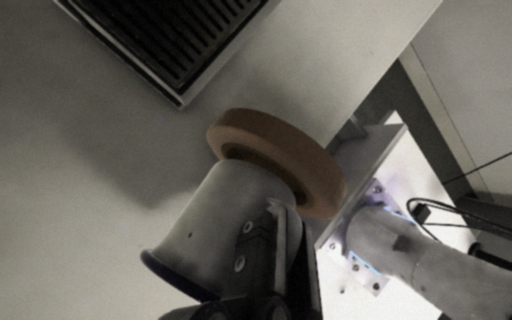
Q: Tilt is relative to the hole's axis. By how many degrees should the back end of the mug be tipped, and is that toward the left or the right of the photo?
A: 7°, toward the left.
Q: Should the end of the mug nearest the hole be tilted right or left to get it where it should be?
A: right
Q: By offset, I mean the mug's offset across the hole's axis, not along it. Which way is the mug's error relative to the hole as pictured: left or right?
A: Left
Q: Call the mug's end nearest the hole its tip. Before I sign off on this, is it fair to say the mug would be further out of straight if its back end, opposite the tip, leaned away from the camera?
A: No
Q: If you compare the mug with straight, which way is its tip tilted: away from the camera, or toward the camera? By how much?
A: Away from the camera, 11 degrees
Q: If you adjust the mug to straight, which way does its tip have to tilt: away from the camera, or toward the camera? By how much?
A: Toward the camera, 11 degrees
